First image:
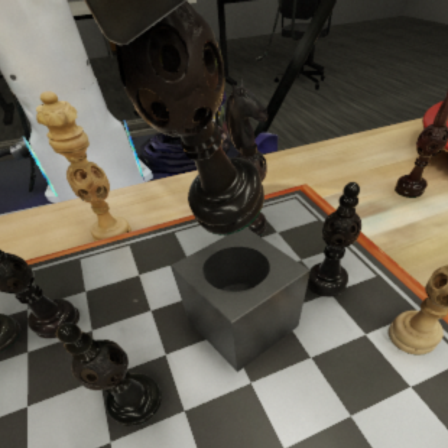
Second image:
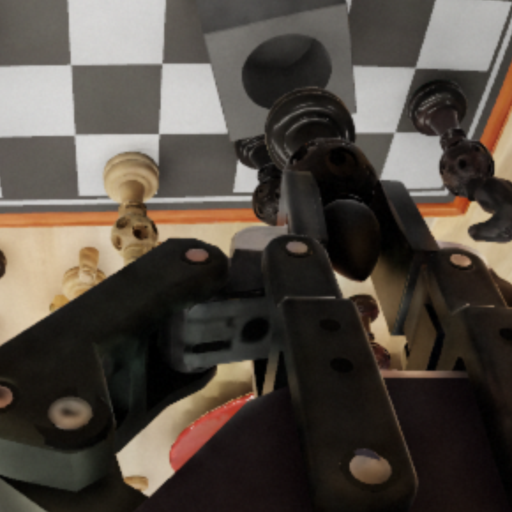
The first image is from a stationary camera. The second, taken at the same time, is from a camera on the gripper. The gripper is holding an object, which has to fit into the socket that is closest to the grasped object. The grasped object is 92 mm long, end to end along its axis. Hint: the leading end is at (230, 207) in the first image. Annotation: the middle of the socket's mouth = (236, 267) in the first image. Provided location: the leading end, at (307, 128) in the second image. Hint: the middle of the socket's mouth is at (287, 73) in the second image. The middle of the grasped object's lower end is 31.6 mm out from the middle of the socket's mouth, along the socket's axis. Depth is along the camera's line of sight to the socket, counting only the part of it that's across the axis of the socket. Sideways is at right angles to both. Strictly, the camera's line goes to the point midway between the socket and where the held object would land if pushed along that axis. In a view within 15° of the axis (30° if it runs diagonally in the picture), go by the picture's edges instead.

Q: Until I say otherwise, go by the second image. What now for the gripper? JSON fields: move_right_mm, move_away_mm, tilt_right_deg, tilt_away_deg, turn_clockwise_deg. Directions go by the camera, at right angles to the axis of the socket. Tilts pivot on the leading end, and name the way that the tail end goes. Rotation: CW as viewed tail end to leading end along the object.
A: {"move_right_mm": -0.4, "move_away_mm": 0.4, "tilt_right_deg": 0, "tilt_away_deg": 20, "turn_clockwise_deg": 0}
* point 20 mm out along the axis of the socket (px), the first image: (233, 232)
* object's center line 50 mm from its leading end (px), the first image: (166, 50)
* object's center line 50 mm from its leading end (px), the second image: (330, 195)
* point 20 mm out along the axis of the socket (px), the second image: (299, 107)
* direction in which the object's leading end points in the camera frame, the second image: [0.02, -0.42, 0.91]
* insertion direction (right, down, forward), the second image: [-0.10, -0.69, 0.71]
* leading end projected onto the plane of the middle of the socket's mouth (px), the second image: (288, 72)
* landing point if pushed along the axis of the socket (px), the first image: (235, 267)
